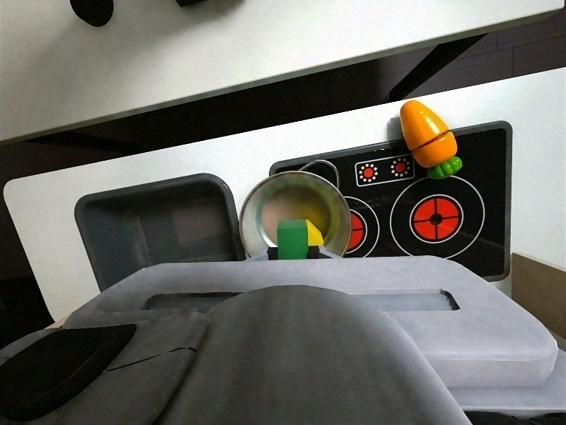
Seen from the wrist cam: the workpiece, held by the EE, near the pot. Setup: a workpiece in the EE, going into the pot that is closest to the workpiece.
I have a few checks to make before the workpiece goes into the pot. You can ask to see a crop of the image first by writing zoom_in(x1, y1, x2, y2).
zoom_in(160, 100, 400, 340)
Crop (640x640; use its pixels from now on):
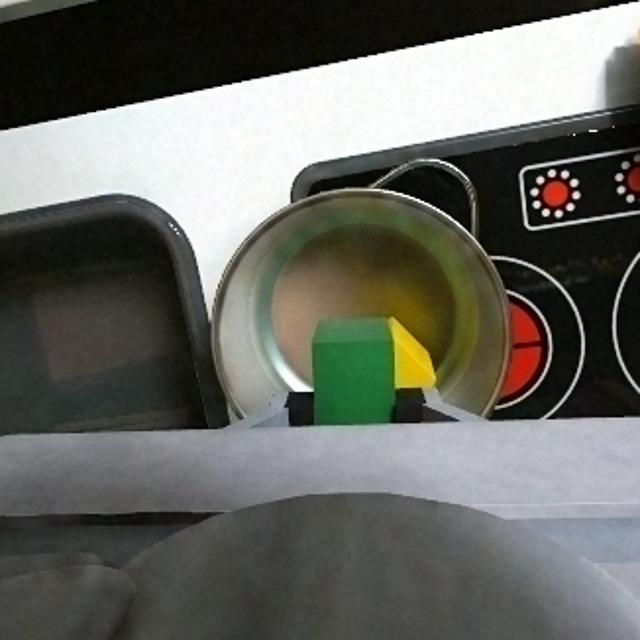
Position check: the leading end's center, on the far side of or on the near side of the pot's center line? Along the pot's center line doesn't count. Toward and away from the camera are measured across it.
far side
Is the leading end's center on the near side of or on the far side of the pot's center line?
far side
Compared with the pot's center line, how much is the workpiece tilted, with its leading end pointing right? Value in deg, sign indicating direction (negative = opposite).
-3
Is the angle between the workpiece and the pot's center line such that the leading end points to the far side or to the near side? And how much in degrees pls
far side, 2 degrees
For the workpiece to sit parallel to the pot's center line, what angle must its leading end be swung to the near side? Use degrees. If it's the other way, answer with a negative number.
2
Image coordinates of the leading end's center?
(354, 365)
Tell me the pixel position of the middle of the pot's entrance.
(357, 343)
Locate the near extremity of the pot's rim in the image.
(382, 197)
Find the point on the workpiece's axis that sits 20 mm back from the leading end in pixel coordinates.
(354, 381)
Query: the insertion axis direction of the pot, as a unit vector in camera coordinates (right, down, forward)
[0.10, -0.18, 0.98]
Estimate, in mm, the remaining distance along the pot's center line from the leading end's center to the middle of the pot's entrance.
Unclear from this far: probably 0 to 13 mm. A closer look would settle it.
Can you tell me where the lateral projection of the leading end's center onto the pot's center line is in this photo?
(357, 347)
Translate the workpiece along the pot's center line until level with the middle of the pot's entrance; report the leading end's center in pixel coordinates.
(355, 360)
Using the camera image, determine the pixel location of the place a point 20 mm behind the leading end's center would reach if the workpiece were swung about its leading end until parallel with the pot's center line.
(351, 383)
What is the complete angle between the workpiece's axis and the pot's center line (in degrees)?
3 degrees
